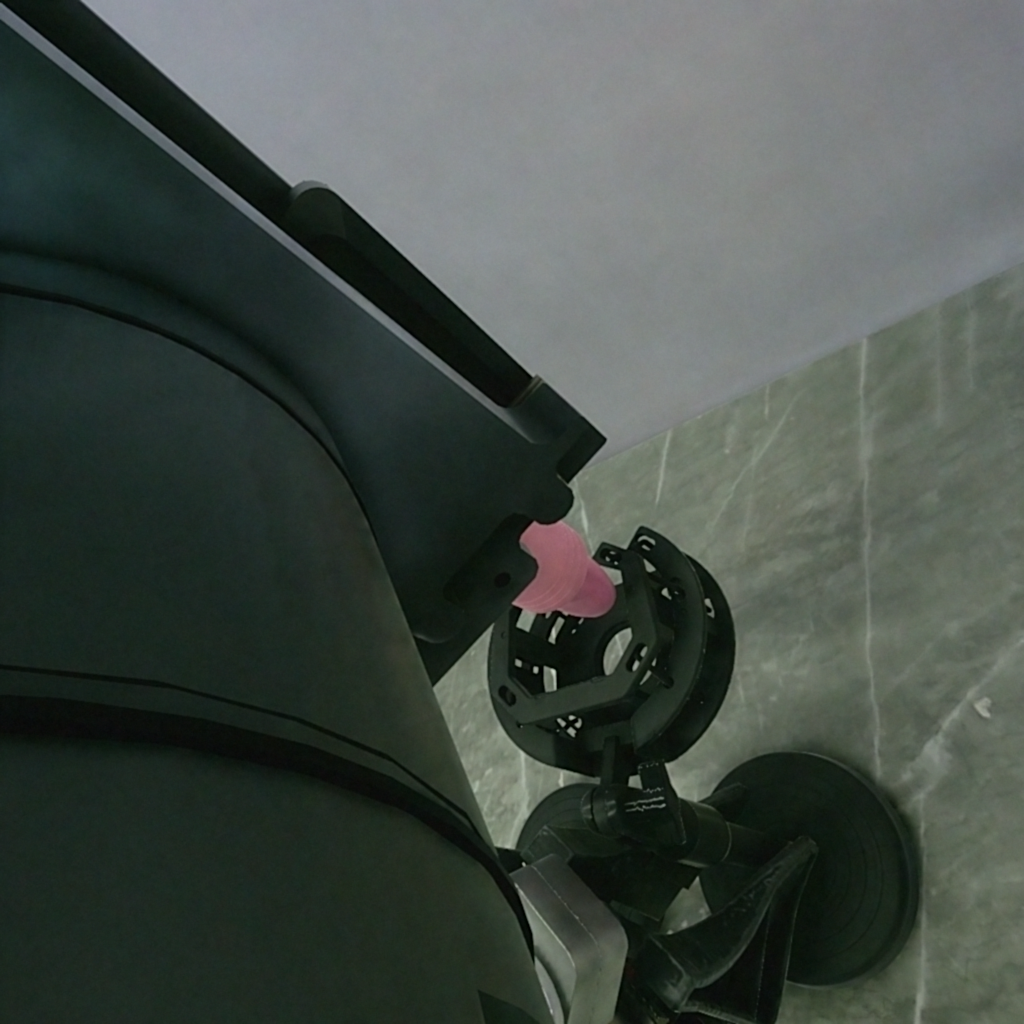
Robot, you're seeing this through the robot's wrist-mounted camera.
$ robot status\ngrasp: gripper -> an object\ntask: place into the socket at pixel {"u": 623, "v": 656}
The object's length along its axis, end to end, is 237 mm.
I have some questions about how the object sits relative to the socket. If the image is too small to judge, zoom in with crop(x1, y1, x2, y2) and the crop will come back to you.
crop(430, 500, 760, 830)
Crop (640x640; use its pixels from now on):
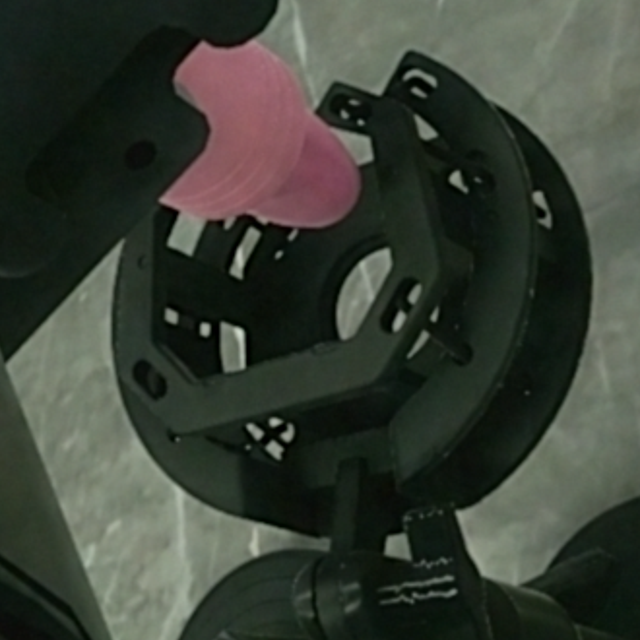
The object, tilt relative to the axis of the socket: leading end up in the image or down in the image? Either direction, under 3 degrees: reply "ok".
ok
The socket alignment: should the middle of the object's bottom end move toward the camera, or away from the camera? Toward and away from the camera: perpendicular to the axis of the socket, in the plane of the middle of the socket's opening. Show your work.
Leading end at (324, 187), socket at (376, 302)
Gap along the axis ≈ 49.1 mm
Pushed straight in, it lands at (448, 263)
Its miss has a component of 44.8 px toward the camera
Scale that way ≈ 3.8 px/mm
Offset = 44.8 / 3.8 = 11.8 mm
Answer: Away
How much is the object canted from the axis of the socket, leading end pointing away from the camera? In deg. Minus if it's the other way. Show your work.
Leading end at (324, 187)
30 mm back along its center line: (245, 142)
If it were straight, that would be at (233, 131)
The difference has a component of 15.0 px toward the camera
At about 3.99 px/mm, that's 15.0 / 3.99 = 3.8 mm
Its back end leans asin(3.8 / 30) = 7° that way, so its leading end points away from the camera
Answer: 7
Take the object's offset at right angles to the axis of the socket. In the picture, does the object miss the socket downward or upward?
It misses upward in the picture.
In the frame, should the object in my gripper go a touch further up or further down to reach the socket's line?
down
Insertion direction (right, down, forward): [0.63, 0.42, 0.65]
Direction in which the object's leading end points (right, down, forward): [0.57, 0.36, 0.74]
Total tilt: 7 degrees
